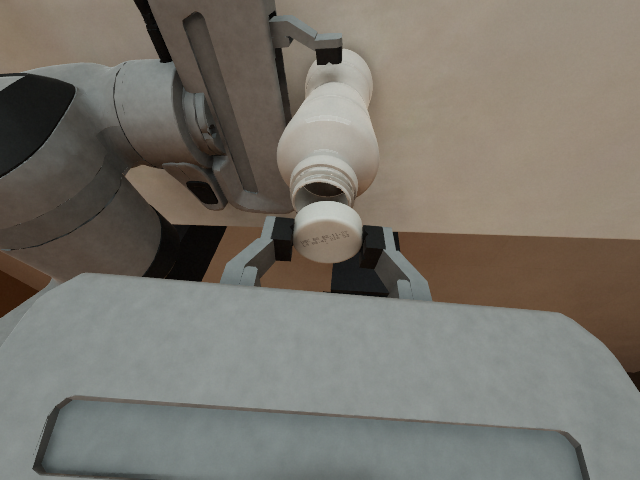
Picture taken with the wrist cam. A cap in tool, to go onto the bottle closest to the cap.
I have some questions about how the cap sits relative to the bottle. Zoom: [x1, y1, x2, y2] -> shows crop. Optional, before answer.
[240, 170, 370, 300]
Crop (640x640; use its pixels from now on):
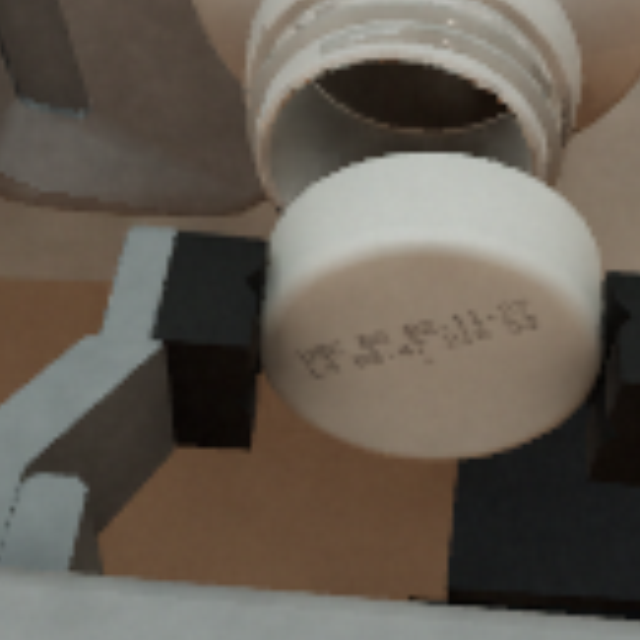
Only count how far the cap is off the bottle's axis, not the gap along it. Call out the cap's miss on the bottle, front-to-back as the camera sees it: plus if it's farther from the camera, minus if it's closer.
+10 mm
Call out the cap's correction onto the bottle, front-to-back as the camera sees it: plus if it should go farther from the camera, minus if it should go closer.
-10 mm
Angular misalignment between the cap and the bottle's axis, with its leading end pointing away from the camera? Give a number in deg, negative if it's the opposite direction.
1
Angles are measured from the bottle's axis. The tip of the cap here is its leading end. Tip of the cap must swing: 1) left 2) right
2
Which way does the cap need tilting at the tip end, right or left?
Right
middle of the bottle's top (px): (398, 172)
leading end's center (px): (431, 279)
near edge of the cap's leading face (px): (451, 150)
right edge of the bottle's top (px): (546, 192)
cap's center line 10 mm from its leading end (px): (429, 344)
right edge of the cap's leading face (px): (597, 294)
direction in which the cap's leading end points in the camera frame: [0.05, -0.75, 0.66]
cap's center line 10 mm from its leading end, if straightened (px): (424, 344)
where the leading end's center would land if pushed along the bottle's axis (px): (436, 243)
